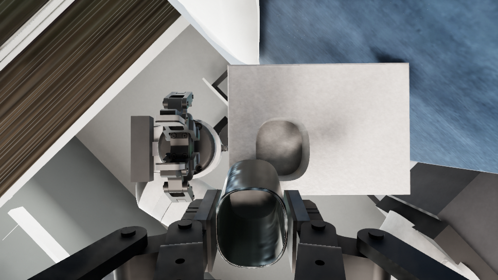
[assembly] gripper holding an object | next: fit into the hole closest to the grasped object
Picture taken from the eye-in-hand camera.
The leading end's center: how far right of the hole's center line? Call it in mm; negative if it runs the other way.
-18

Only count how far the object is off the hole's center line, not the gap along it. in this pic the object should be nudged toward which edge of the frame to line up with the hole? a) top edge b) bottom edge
a

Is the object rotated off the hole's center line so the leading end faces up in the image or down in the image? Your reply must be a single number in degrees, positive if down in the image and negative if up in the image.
-11

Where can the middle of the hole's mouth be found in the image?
(282, 149)

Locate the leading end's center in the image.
(252, 189)

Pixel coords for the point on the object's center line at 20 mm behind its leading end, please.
(252, 202)

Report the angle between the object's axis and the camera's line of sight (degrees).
20

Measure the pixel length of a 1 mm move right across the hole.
1.7

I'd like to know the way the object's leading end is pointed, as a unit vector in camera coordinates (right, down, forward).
[0.02, -0.19, 0.98]

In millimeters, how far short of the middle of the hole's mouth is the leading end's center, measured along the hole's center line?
Unclear when looking along the axis: roughly 0 to 17 mm. A side view would help.

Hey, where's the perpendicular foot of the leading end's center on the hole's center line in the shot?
(283, 149)

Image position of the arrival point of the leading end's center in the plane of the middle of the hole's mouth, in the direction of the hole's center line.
(252, 188)
